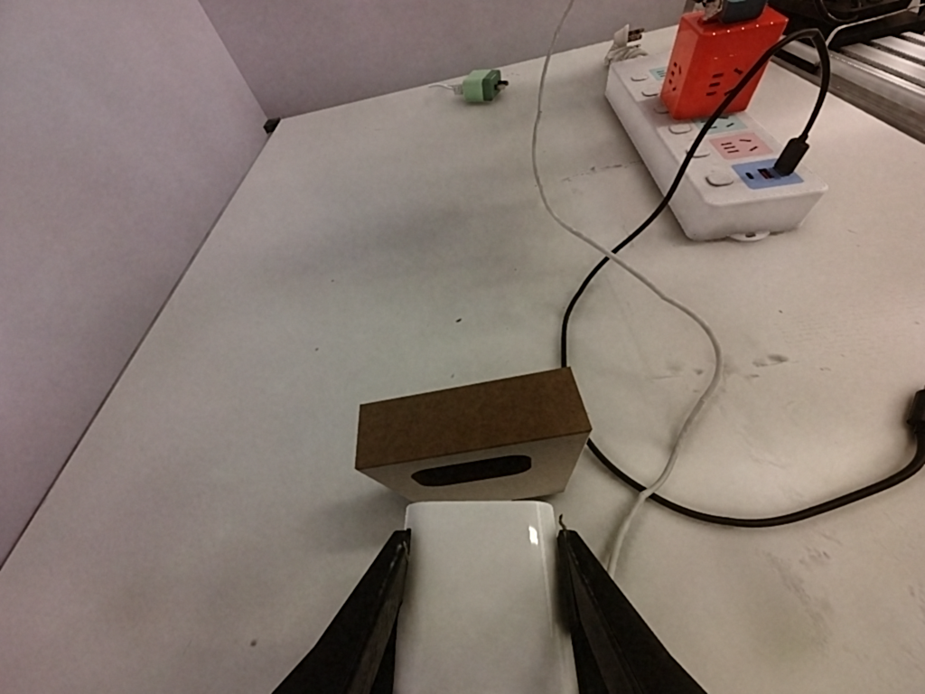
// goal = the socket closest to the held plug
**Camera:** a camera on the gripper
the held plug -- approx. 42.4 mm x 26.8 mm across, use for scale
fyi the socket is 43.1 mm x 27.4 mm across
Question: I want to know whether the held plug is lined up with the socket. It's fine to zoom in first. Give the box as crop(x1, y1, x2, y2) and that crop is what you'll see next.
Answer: crop(370, 254, 810, 694)
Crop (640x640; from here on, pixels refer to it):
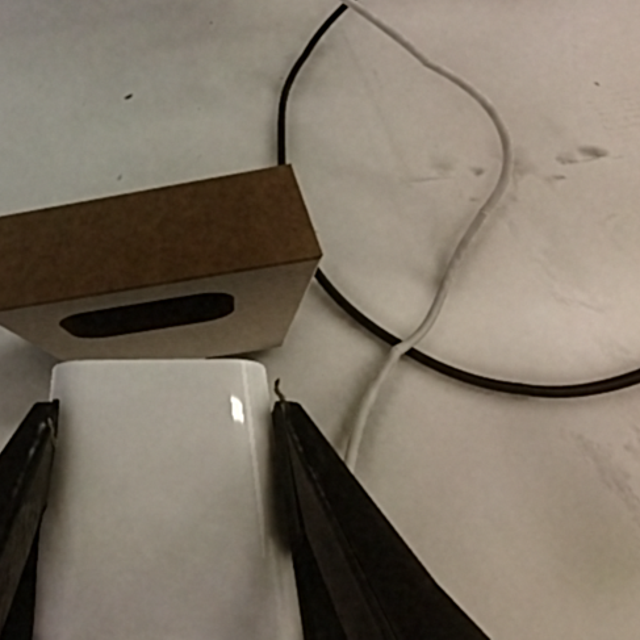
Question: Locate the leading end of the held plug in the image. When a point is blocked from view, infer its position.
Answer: (158, 374)
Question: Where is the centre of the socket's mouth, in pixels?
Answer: (149, 317)
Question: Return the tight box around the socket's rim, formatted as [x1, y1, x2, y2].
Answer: [58, 292, 234, 338]
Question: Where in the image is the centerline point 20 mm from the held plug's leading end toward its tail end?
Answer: (160, 493)
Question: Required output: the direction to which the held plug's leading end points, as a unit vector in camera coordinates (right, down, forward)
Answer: [0.01, -0.79, 0.61]
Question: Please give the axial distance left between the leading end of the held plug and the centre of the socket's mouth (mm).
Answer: 14.9
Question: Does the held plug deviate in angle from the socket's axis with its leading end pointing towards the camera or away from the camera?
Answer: Away
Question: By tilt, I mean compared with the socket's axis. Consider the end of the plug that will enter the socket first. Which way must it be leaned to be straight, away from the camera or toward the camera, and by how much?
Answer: Toward the camera, 3°
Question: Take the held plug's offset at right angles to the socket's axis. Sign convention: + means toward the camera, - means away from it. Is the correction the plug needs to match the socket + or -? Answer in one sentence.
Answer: The correction is -.
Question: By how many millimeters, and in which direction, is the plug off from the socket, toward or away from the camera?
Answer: 13.6 mm toward the camera
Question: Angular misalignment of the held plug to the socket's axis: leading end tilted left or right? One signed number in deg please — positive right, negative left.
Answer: 7
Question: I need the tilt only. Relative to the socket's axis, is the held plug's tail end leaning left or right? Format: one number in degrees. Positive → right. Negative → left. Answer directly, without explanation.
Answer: -7
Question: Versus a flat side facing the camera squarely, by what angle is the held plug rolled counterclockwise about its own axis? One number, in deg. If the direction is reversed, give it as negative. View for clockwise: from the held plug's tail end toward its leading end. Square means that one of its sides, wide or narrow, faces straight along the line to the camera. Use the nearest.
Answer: 3
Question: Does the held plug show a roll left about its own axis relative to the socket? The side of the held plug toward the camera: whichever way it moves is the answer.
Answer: No
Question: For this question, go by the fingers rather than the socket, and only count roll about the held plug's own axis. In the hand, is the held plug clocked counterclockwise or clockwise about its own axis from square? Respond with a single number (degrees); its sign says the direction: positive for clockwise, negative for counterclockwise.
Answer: -4
